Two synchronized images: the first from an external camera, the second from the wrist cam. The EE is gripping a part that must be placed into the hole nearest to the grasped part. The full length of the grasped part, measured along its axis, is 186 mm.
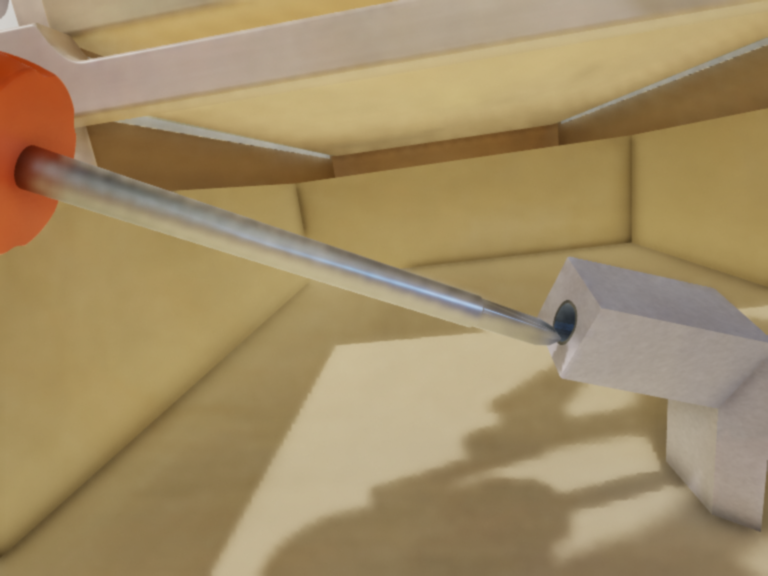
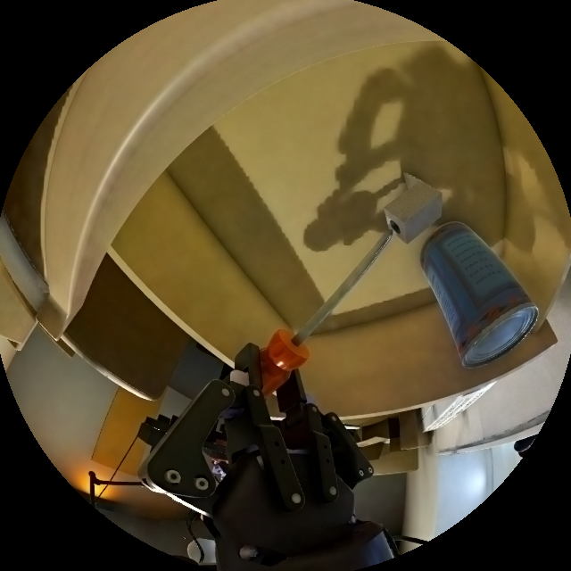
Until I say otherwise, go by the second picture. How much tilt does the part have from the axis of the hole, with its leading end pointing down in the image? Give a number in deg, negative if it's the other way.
-13.6
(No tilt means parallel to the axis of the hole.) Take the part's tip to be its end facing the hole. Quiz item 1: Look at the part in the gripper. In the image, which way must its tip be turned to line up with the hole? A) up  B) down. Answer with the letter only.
B
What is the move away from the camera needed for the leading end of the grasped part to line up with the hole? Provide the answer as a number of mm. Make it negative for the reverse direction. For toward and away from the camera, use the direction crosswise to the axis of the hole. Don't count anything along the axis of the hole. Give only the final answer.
-4.1
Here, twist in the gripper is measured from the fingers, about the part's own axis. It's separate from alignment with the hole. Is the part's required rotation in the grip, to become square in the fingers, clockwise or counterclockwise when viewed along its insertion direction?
Counterclockwise
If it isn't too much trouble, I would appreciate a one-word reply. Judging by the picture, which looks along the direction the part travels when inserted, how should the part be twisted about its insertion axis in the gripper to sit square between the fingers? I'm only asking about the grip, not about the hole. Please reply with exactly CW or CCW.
CCW
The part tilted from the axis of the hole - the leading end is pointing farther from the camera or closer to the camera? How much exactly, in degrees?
Farther, 1.1°
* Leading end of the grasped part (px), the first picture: (559, 338)
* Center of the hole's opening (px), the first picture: (564, 322)
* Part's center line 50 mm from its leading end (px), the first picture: (341, 268)
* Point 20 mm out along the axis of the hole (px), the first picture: (477, 304)
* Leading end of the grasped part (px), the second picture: (392, 229)
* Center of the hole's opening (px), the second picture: (395, 227)
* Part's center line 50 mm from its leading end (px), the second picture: (345, 287)
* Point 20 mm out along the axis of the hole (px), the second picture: (372, 244)
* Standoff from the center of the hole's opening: 1.3 mm
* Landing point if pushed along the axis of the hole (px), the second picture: (393, 228)
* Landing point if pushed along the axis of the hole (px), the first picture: (565, 339)
